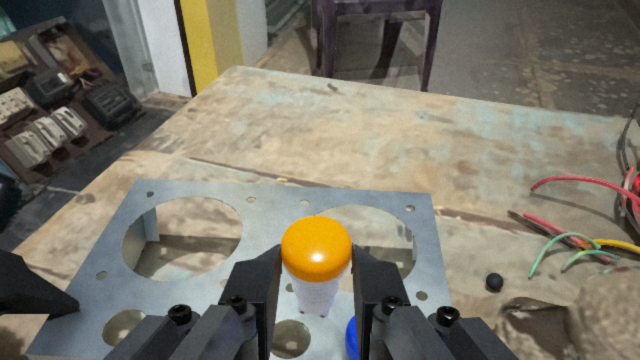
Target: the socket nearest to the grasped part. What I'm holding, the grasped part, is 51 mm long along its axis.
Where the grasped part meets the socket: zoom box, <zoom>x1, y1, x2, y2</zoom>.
<zoom>210, 180, 390, 360</zoom>
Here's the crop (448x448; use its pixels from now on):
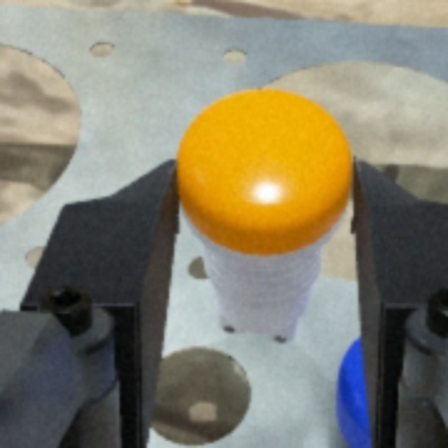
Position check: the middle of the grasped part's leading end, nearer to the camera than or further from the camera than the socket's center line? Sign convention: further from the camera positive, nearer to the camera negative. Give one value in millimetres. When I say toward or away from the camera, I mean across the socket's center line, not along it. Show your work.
Leading end at [261, 314], socket at [195, 394]
Gap along the axis ≈ 23.0 mm
Pushed straight in, it lands at [261, 385]
Its miss has a component of 5.4 px further from the camera
Scale that way ≈ 4.57 px/mm
Offset = 5.4 / 4.57 = 1.2 mm
Answer: 1.2
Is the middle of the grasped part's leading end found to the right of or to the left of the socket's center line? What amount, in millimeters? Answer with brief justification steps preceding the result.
Leading end at [261, 314], socket at [195, 394]
Gap along the axis ≈ 23.0 mm
Pushed straight in, it lands at [261, 385]
Its miss has a component of 65.9 px to the right
Scale that way ≈ 5.12 px/mm
Offset = 65.9 / 5.12 = 12.9 mm
Answer: 12.9 mm right
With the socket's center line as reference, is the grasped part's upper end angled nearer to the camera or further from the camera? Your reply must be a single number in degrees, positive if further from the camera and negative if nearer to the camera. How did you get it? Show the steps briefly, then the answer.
If it were straight, the grasped part would be seen about 36° from end-on
It's seen about 30° from end-on
Its upper end leans 36 - 30 = 6° nearer to the camera, so its leading end points further from the camera
Answer: -6
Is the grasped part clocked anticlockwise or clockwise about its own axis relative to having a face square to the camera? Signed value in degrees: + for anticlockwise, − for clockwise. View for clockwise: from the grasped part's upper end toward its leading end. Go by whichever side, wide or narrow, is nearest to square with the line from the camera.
-11
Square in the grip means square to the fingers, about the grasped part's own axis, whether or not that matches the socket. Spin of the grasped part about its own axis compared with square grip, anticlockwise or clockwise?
clockwise
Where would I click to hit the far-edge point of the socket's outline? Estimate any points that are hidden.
[195, 346]
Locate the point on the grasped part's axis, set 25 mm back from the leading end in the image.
[262, 237]
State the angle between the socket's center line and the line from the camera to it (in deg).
32
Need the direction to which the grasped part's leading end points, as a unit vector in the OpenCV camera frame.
[-0.02, 0.71, 0.70]
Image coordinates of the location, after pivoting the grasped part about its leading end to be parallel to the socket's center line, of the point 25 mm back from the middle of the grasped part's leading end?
[260, 224]
